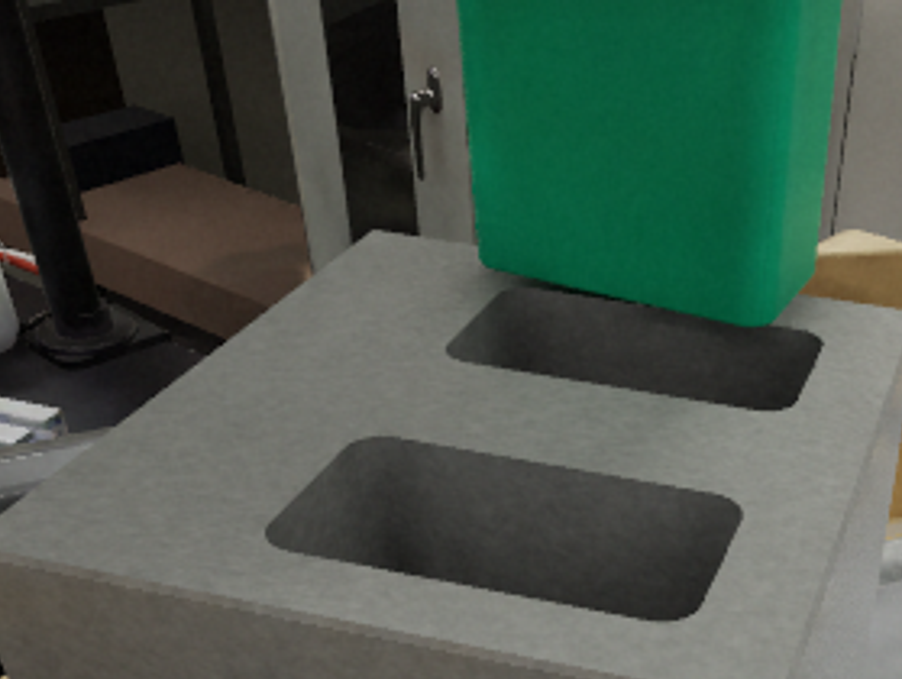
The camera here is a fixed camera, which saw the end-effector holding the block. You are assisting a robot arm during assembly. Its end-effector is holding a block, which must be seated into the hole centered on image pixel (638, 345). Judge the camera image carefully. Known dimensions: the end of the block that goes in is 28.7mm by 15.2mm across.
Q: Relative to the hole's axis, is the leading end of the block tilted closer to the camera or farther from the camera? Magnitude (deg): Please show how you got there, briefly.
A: Leading end at [648, 267]
10 mm back along its center line: [649, 152]
If it were straight, that would be at [649, 150]
The difference has a component of 1.4 px closer to the camera
At about 3.72 px/mm, that's 1.4 / 3.72 = 0.4 mm
Its back end leans asin(0.4 / 10) = 2° that way, so its leading end points farther from the camera
Answer: farther, 2 deg
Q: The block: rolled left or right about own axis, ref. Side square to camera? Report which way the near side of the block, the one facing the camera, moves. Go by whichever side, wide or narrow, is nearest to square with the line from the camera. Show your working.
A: Across its leading end, its midline runs from [509, 236] to [795, 299]
Square to the camera, that would run from [490, 261] to [803, 272]
So it's rolled about 24° left
Answer: left
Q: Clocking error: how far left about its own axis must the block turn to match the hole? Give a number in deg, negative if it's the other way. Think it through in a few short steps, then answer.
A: Across its leading end, its midline runs from [509, 236] to [795, 299]
Matched to the hole, that would run from [500, 243] to [800, 291]
So it's rolled about 7° left
Answer: -7
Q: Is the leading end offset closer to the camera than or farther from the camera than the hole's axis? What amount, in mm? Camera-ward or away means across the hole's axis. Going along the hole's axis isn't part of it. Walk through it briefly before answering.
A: Leading end at [648, 267], hole at [638, 345]
Gap along the axis ≈ 0.9 mm
Pushed straight in, it lands at [648, 276]
Its miss has a component of 68.8 px farther from the camera
Scale that way ≈ 4.68 px/mm
Offset = 68.8 / 4.68 = 14.7 mm
Answer: farther, 14.7 mm
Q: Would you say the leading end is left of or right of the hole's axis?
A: right
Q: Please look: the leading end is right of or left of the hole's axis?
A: right
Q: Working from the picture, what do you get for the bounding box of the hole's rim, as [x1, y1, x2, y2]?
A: [434, 284, 828, 416]
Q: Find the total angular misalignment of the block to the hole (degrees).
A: 2 deg
